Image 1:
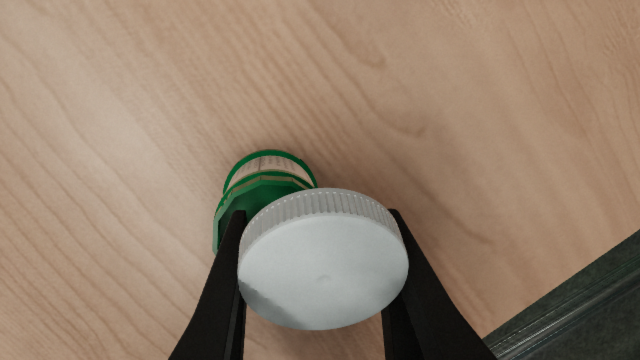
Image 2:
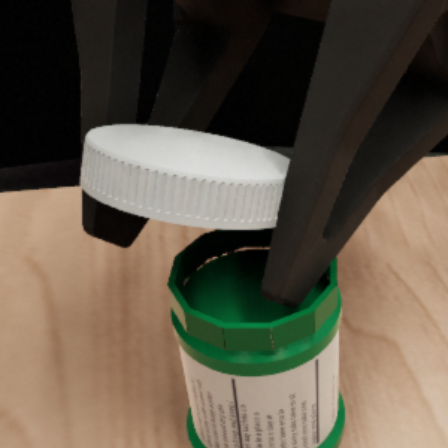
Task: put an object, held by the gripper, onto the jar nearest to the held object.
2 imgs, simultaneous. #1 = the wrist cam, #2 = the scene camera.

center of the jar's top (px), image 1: [272, 237]
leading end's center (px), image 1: [321, 252]
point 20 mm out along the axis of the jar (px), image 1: [273, 267]
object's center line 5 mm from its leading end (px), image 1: [322, 267]
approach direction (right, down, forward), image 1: [-0.13, -0.21, 0.97]
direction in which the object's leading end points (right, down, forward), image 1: [-0.09, -0.58, 0.81]
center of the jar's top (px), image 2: [254, 270]
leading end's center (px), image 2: [191, 195]
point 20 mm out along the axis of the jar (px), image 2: [248, 188]
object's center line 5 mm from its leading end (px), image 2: [195, 170]
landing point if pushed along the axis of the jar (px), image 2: [200, 259]
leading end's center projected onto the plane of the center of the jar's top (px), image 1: [313, 230]

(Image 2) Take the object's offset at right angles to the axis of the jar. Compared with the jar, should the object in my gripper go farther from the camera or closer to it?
It should go closer to the camera.

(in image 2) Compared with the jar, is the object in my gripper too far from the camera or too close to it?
It's too far from the camera.

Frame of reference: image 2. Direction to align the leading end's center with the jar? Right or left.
right

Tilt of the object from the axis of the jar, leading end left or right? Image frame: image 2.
left

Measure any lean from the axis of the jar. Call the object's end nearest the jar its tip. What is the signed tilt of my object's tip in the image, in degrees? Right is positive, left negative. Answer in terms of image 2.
-15°

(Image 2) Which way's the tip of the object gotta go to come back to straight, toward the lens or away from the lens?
Away

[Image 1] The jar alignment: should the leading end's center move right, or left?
left
